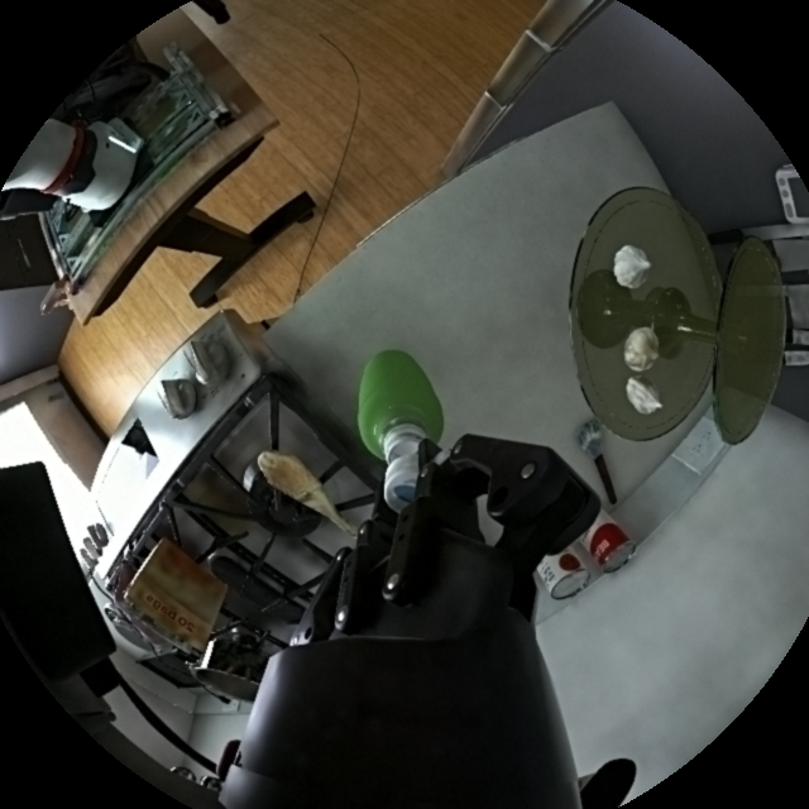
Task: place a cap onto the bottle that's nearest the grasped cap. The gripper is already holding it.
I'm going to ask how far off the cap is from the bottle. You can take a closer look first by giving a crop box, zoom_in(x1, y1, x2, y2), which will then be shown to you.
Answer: zoom_in(350, 400, 480, 530)
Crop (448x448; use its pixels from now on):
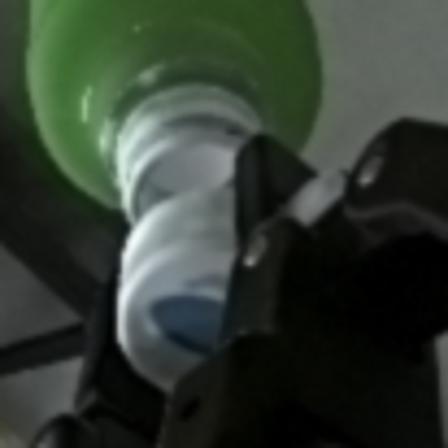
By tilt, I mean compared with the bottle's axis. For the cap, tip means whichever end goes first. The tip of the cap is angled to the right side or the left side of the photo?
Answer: It is angled to the right side.
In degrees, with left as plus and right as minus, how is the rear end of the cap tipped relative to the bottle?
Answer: +6°
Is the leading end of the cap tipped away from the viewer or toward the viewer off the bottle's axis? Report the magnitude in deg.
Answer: away, 2 deg
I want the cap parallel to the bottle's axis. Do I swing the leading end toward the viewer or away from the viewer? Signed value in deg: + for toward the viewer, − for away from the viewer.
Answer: 2
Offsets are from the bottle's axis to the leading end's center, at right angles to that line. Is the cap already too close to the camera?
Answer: No
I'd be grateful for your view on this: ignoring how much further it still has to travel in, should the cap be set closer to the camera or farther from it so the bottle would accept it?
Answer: closer
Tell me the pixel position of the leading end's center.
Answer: (215, 269)
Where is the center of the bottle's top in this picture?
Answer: (202, 203)
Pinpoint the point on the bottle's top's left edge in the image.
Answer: (129, 219)
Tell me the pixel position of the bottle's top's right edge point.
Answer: (274, 187)
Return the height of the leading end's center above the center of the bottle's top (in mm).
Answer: 17.9 mm
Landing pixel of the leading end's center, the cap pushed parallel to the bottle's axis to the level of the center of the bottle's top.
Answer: (203, 215)
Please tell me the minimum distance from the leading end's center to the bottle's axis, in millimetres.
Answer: 2.4 mm
